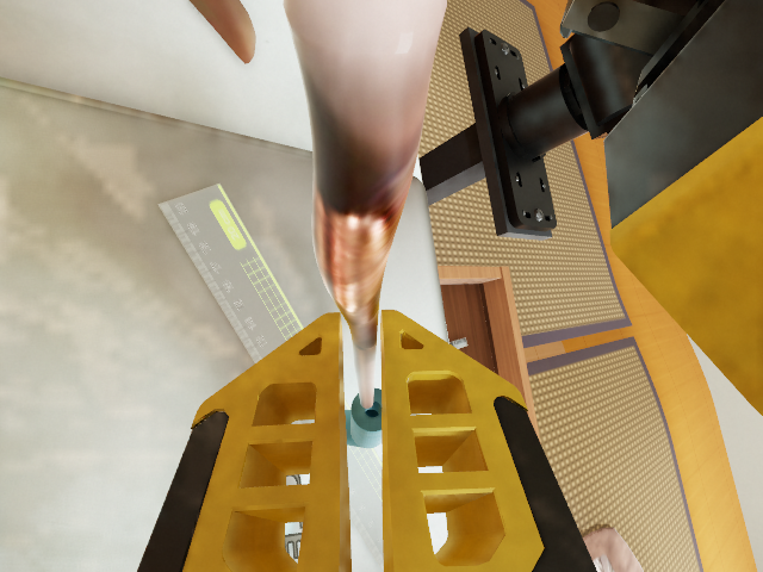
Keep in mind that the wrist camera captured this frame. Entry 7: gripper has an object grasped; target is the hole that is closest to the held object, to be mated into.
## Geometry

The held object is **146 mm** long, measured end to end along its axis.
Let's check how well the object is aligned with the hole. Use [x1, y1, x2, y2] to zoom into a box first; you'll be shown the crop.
[310, 370, 430, 490]
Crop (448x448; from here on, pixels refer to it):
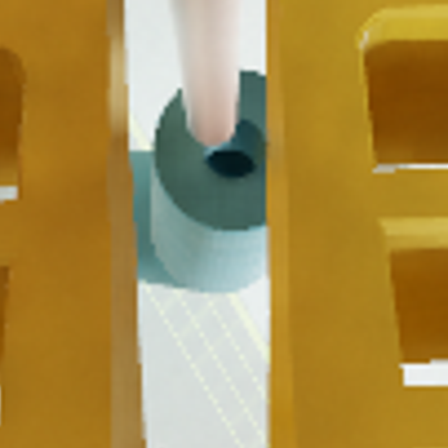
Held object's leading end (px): (211, 127)
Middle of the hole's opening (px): (234, 147)
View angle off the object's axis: 14 degrees
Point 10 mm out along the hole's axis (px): (239, 122)
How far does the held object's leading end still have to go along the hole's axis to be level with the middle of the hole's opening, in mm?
Hard to tell when looking along the axis: about 0 to 12 mm. A look from the side would help.
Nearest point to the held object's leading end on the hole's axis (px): (234, 145)
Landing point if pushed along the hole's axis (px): (210, 129)
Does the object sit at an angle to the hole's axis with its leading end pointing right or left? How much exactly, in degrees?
Right, 1 degree
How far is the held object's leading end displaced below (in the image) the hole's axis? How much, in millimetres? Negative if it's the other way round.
-1.7
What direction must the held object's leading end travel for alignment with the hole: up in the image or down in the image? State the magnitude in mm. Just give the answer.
Down, 1.7 mm
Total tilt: 1 degree
